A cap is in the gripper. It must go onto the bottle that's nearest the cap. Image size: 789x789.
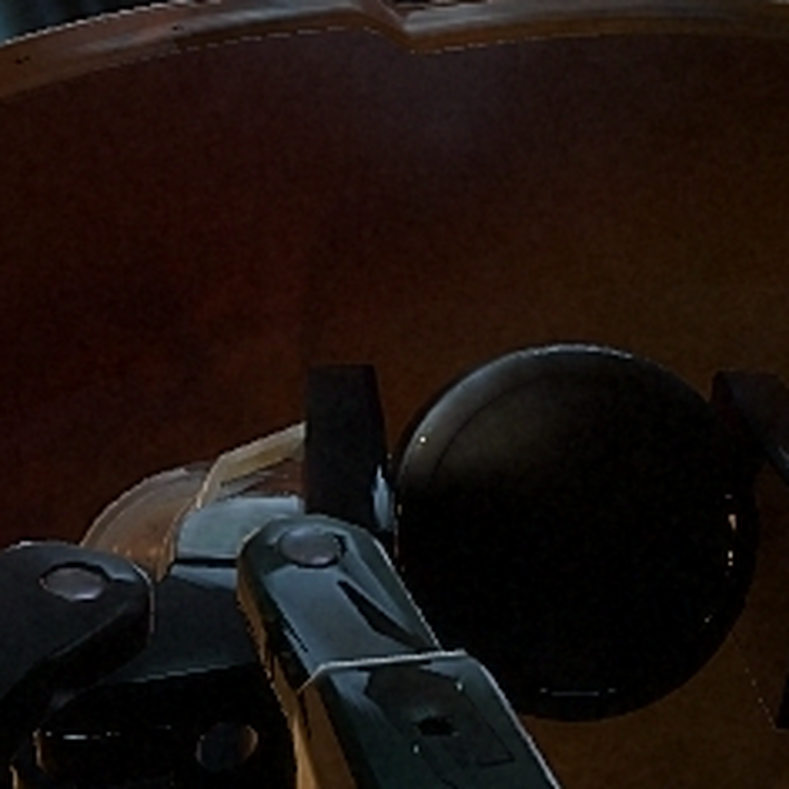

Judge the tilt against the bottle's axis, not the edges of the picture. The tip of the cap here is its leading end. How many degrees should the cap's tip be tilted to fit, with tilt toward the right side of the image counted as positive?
-7°
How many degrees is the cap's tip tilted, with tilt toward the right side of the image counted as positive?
7°
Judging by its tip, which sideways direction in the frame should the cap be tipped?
Left
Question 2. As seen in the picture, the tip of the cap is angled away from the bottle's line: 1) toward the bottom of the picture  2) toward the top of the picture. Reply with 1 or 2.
2
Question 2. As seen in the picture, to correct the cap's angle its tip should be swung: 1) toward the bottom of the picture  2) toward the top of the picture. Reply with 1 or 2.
1
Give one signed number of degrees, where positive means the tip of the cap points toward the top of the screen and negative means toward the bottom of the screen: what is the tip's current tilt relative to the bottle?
15
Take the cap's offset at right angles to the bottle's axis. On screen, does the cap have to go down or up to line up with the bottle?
Up
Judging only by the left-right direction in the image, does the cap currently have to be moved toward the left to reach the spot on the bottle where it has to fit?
Yes
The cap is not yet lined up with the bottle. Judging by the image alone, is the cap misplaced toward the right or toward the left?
Toward the right
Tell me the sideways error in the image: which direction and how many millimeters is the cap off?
Right, 19 mm
